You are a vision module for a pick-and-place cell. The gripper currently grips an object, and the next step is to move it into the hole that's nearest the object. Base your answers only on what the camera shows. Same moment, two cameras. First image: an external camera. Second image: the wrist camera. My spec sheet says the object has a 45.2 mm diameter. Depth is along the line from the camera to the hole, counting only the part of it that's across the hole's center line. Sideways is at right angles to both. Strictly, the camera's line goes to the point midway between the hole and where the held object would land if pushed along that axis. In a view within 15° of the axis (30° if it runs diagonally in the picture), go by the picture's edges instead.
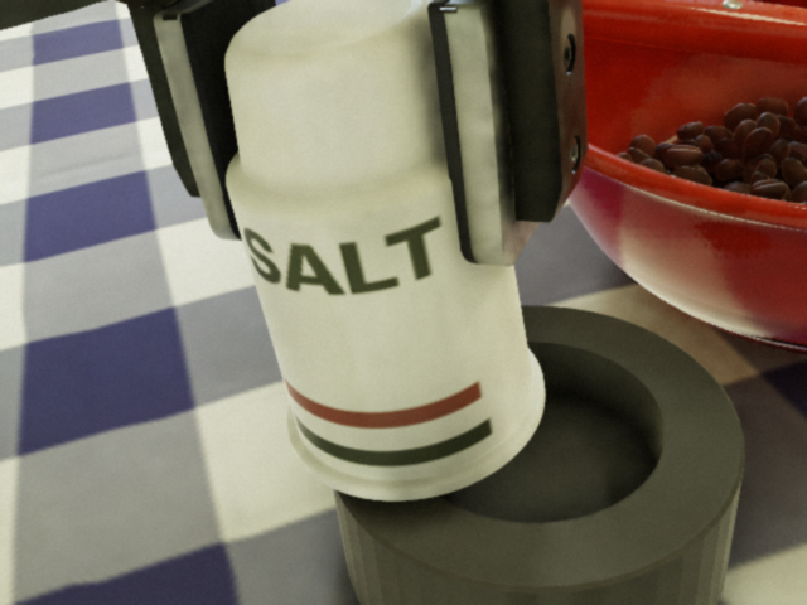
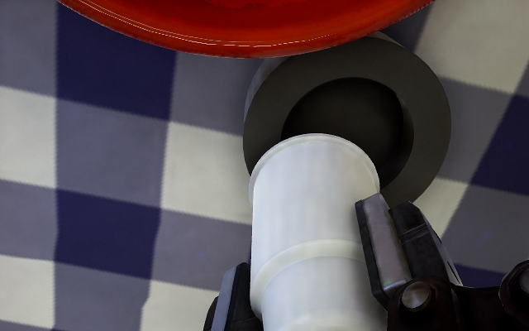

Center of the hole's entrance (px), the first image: [529, 422]
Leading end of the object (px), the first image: [416, 407]
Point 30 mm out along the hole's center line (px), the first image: [527, 281]
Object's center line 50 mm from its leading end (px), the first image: [358, 155]
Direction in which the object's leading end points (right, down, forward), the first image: [0.18, 0.80, 0.57]
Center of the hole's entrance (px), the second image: [346, 143]
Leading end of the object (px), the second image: [313, 189]
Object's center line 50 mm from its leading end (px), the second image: [326, 296]
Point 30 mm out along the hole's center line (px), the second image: [366, 183]
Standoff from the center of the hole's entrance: 3.7 mm
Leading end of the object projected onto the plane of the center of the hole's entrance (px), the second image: [311, 184]
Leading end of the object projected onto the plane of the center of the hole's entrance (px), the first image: [418, 423]
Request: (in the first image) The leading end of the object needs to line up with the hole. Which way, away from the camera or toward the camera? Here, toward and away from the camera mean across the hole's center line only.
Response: Toward
